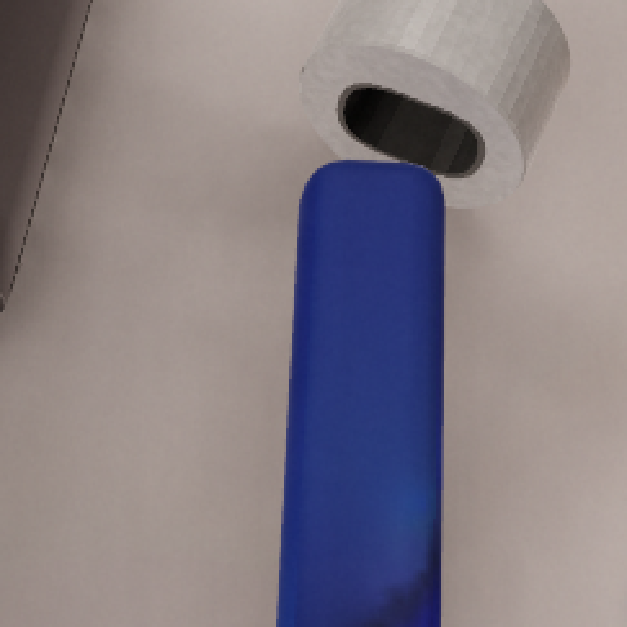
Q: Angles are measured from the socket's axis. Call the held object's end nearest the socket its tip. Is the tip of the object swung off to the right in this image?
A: No.
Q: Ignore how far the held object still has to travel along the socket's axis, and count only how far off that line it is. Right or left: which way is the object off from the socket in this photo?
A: It's off to the left.
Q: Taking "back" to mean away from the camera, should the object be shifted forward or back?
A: back
